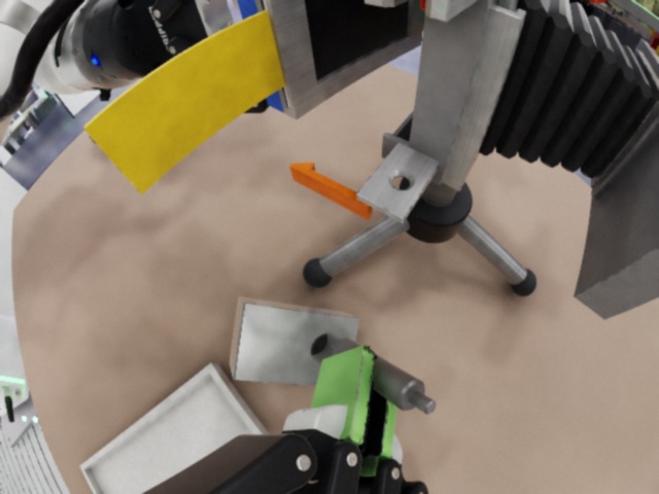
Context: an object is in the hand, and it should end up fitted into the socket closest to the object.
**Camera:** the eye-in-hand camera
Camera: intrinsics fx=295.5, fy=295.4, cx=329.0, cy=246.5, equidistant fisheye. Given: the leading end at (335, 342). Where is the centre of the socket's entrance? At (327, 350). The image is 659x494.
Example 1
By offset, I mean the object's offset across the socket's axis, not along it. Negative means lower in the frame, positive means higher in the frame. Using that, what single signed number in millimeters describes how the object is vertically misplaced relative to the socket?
+5 mm
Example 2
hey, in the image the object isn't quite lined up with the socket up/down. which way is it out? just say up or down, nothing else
up
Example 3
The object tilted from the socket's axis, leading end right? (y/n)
no
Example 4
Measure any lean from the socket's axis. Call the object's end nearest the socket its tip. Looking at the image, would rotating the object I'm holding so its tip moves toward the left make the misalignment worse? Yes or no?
Yes
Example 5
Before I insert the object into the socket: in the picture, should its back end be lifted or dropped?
Lifted
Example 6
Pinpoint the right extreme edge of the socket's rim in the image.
(343, 348)
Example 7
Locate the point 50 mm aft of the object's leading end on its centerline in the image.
(396, 385)
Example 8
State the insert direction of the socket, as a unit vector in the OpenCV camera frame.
[-0.39, 0.05, 0.92]
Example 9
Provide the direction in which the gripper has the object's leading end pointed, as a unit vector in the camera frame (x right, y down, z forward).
[-0.42, -0.04, 0.91]
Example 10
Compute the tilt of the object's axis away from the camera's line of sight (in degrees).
33°
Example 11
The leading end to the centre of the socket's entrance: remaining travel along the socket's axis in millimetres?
5 mm
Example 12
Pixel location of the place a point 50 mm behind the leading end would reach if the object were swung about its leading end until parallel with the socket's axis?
(393, 375)
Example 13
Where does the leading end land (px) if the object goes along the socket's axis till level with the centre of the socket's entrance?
(331, 340)
